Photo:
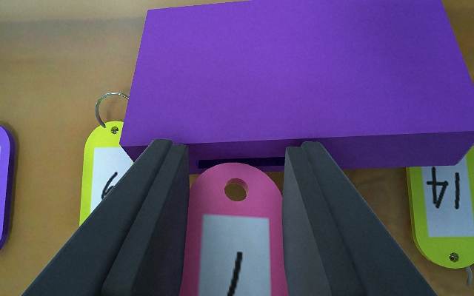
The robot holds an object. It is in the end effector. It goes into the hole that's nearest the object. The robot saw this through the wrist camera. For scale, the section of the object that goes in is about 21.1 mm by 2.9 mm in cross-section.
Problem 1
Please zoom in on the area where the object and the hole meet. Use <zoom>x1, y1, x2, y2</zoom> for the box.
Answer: <zoom>110, 96, 310, 296</zoom>
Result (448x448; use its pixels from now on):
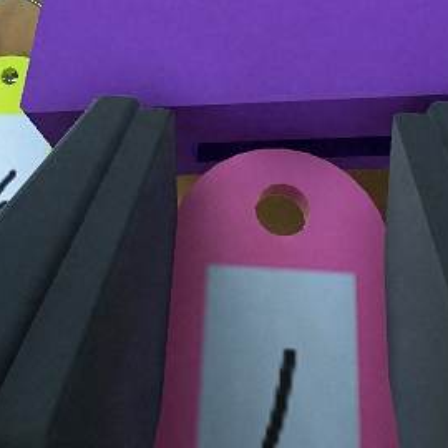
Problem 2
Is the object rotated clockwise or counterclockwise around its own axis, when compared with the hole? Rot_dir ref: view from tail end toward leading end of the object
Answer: Clockwise
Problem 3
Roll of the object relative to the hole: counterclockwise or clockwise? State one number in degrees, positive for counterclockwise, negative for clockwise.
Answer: -16
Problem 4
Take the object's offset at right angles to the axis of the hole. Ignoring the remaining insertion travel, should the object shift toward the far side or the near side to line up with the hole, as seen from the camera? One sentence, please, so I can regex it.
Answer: It should shift toward the far side.
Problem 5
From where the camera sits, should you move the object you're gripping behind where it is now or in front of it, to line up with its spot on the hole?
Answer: Behind
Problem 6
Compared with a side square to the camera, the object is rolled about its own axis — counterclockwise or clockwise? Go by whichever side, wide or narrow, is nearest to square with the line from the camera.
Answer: Clockwise
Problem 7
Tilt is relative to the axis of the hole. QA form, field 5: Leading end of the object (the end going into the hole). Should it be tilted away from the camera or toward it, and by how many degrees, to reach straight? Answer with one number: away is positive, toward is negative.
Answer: 2°
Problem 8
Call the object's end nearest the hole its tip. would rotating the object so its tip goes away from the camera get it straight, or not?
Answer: yes
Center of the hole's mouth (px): (298, 149)
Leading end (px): (281, 154)
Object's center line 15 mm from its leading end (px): (278, 301)
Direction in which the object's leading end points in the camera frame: [0.02, -0.88, 0.47]
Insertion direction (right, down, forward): [0.03, -0.87, 0.50]
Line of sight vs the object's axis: 65 deg
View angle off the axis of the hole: 63 deg
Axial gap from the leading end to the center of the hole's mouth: 1.6 mm
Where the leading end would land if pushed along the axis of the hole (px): (282, 140)
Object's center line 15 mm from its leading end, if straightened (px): (277, 300)
